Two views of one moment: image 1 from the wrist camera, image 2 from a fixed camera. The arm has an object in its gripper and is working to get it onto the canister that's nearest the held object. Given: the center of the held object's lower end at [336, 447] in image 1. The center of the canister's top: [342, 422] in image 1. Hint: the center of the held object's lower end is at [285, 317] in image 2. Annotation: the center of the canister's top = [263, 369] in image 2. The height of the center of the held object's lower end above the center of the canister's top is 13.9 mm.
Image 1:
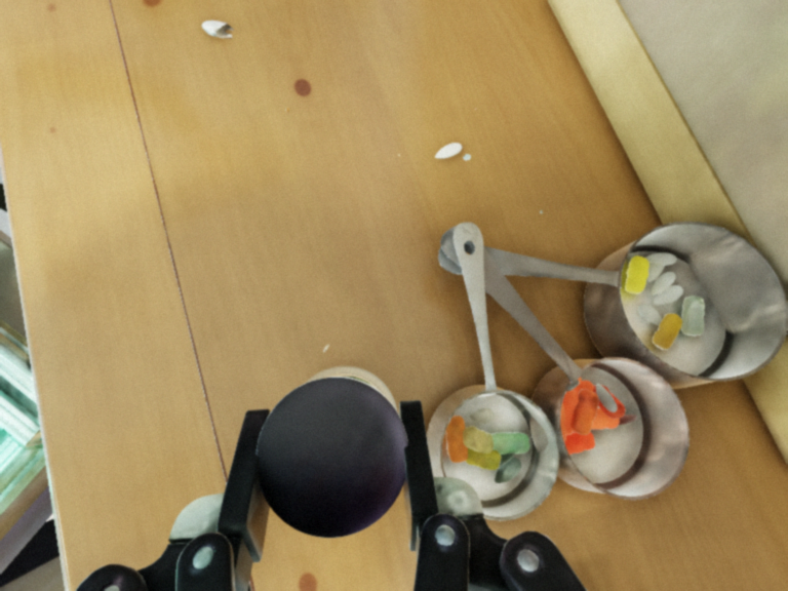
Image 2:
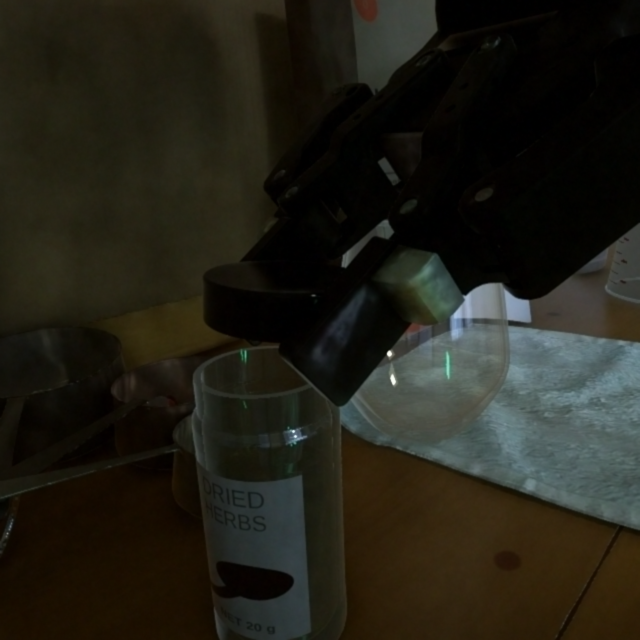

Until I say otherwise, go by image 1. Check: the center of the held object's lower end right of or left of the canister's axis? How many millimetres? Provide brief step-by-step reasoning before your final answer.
Leading end at [336, 447], canister at [342, 422]
Gap along the axis ≈ 13.9 mm
Pushed straight on, it lands at [338, 443]
Its miss has a component of 3.4 px left
Scale that way ≈ 2.88 px/mm
Offset = 3.4 / 2.88 = 1.2 mm
Answer: Left, 1.2 mm

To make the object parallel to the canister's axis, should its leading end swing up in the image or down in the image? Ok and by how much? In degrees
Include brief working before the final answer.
Leading end at [336, 447]
10 mm back along its center line: [333, 453]
If it were straight, that would be at [334, 451]
The difference has a component of 2.7 px down in the image
At about 3.65 px/mm, that's 2.7 / 3.65 = 0.7 mm
Its rear end leans asin(0.7 / 10) = 4° that way, so its leading end points up in the image
Answer: Down, 4°

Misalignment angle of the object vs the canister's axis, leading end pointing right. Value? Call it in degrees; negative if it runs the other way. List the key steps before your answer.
Leading end at [336, 447]
10 mm back along its center line: [333, 453]
If it were straight, that would be at [334, 451]
The difference has a component of 1.2 px left
At about 3.46 px/mm, that's 1.2 / 3.46 = 0.3 mm
Its rear end leans asin(0.3 / 10) = 2° that way, so its leading end points right
Answer: +2

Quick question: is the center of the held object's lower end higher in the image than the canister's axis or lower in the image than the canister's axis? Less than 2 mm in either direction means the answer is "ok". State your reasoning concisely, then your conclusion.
Leading end at [336, 447], canister at [342, 422]
Gap along the axis ≈ 13.9 mm
Pushed straight on, it lands at [338, 443]
Its miss has a component of 21.1 px down in the image
Scale that way ≈ 3.01 px/mm
Offset = 21.1 / 3.01 = 7.0 mm
Answer: Lower
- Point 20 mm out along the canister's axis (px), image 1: [340, 425]
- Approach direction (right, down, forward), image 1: [-0.08, 0.25, 0.96]
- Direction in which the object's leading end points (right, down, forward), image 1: [-0.05, 0.18, 0.98]
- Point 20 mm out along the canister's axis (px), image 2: [258, 299]
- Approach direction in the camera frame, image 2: [0.04, 0.96, 0.29]
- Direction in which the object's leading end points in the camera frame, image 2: [-0.04, 0.96, 0.28]
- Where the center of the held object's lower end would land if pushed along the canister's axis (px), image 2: [288, 365]

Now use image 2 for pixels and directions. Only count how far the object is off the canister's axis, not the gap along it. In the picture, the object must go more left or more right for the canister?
More left
